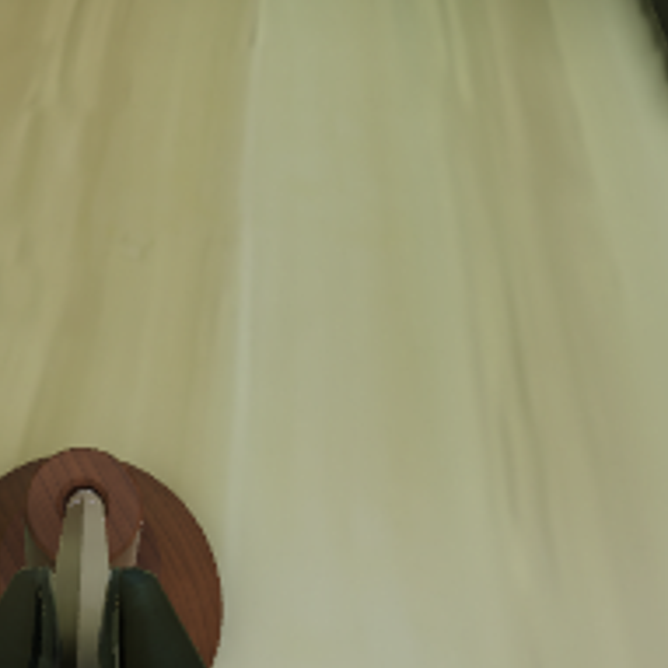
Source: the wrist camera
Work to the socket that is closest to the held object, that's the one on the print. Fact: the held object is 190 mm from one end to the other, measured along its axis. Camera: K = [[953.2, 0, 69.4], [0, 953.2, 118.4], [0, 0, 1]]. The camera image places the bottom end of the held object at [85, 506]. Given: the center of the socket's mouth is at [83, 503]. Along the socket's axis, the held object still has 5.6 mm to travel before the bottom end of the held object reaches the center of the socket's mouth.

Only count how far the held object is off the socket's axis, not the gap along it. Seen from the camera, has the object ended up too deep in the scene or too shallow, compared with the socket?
Too shallow
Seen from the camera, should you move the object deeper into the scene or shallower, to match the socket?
Deeper
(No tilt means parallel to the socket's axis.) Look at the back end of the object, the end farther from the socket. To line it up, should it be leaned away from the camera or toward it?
Away
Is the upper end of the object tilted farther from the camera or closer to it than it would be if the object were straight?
closer
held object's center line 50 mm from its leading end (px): [83, 546]
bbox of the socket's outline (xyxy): [59, 479, 106, 527]
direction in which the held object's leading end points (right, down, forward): [0.02, 0.27, 0.96]
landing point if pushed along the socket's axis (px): [84, 516]
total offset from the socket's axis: 3 mm
